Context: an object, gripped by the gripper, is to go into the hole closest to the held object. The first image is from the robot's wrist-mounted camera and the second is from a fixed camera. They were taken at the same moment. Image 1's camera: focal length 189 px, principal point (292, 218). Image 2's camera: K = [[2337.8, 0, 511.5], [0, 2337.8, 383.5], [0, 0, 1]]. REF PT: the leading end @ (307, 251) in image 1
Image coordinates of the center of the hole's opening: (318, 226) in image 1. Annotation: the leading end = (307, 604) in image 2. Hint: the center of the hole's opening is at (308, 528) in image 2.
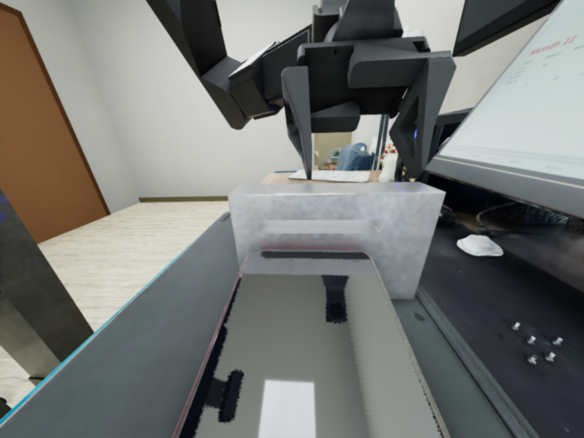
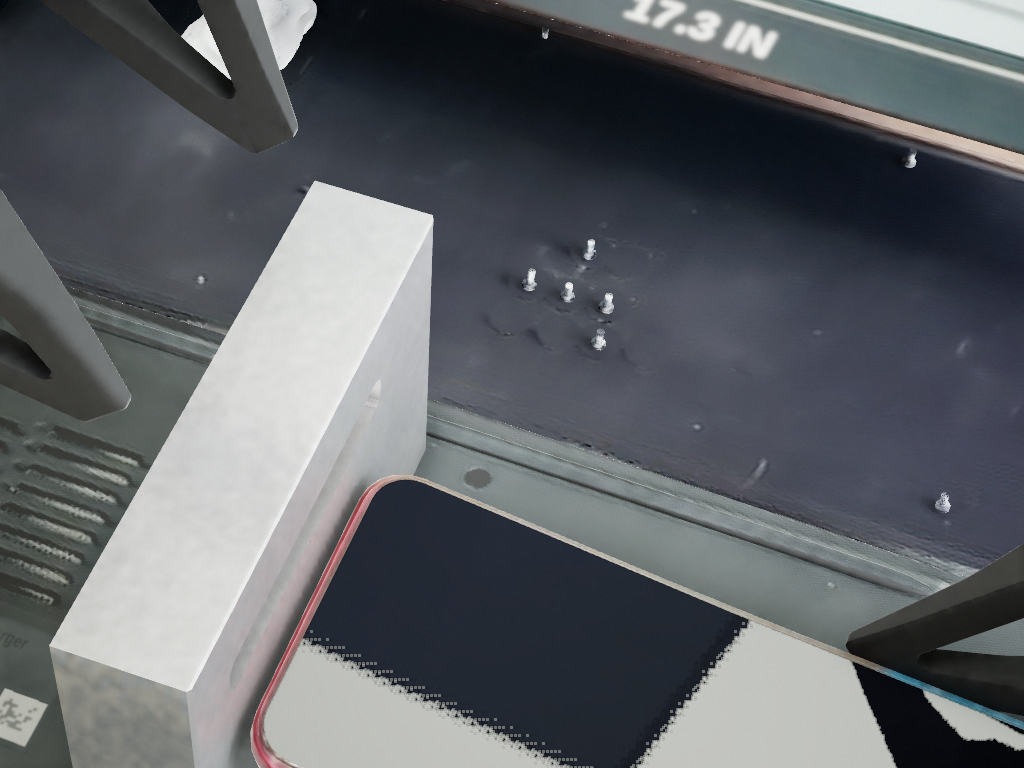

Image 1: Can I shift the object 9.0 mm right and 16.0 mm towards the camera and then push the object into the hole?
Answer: No. Tilt the object's tail end 8° towards the camera, pivoting on its leading end. Then make that move, and guide it straight in.
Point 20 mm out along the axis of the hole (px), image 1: (321, 242)
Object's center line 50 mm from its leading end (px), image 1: (311, 326)
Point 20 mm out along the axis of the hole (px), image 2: (400, 557)
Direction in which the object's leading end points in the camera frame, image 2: [-0.93, -0.36, 0.07]
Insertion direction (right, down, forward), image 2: [-0.94, -0.29, 0.17]
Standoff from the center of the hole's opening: 2.4 mm
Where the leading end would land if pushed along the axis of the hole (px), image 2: (297, 601)
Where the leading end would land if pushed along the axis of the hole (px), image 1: (307, 249)

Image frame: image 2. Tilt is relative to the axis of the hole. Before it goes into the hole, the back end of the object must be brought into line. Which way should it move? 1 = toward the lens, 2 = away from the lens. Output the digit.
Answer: 1
